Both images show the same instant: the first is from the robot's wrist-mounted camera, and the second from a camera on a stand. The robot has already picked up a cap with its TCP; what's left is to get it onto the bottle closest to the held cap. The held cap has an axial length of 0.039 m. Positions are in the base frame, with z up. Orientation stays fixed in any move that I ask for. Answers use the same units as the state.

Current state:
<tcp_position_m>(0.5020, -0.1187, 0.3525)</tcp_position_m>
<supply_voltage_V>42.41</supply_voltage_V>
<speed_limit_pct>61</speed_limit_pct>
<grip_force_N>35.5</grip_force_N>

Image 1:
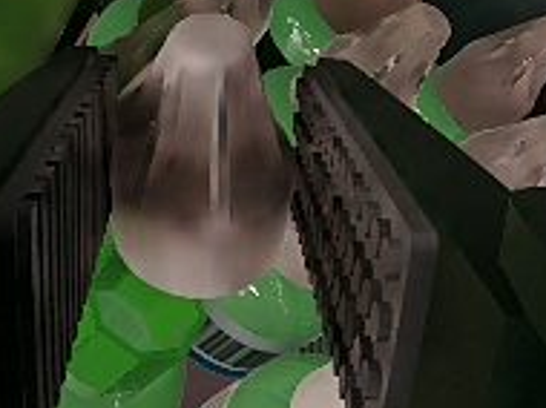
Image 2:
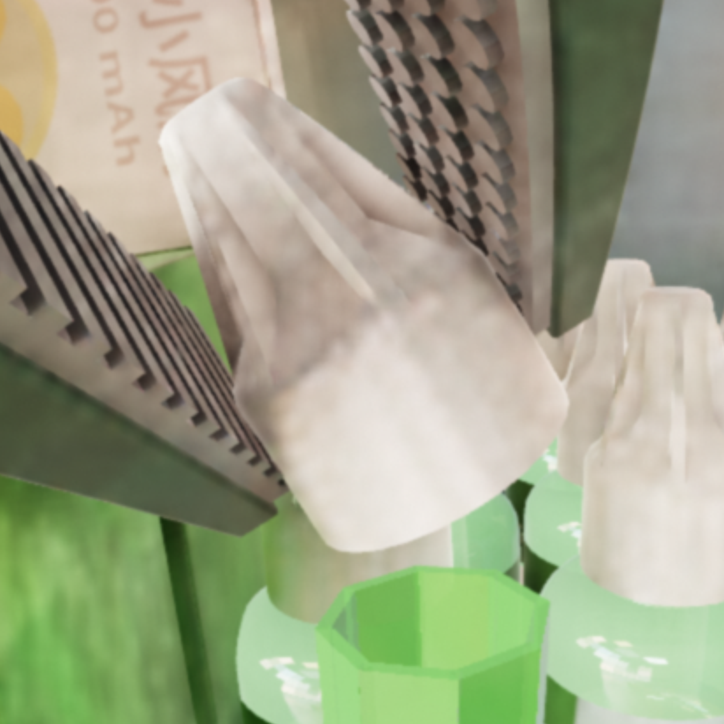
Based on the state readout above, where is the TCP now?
(0.5020, -0.1187, 0.3525)
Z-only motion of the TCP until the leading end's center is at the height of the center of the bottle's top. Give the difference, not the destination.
(0.0000, 0.0000, -0.0111)
